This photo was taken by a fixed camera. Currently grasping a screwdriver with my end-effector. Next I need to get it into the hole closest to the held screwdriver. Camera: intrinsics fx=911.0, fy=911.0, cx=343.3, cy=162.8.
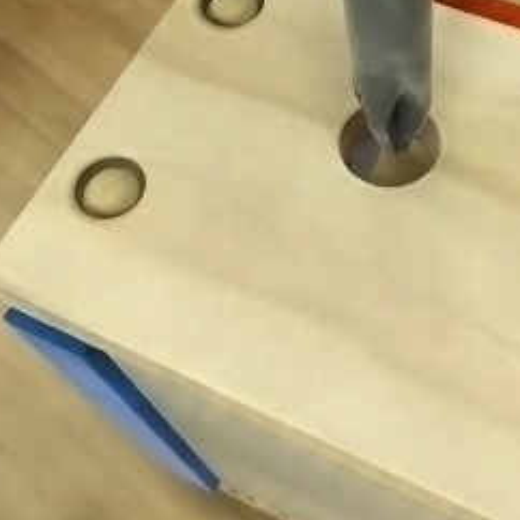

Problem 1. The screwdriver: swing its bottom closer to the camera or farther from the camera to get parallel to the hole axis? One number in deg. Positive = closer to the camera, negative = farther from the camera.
1
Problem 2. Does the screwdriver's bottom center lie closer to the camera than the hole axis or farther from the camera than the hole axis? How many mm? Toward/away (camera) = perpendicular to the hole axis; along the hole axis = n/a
1 mm closer
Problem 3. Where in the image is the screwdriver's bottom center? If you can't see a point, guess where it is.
(395, 142)
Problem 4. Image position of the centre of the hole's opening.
(389, 142)
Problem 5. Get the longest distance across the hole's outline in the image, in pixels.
100
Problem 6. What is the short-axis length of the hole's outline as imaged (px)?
85
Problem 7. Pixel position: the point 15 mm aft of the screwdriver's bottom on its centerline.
(392, 82)
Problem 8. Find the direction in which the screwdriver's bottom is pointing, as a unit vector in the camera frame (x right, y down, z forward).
[0.08, 0.50, 0.86]
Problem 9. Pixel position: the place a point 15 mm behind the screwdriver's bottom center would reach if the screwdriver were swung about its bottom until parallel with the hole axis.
(393, 81)
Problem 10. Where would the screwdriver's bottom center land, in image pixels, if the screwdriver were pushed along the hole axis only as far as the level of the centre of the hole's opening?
(396, 150)
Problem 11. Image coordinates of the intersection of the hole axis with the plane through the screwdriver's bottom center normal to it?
(389, 134)
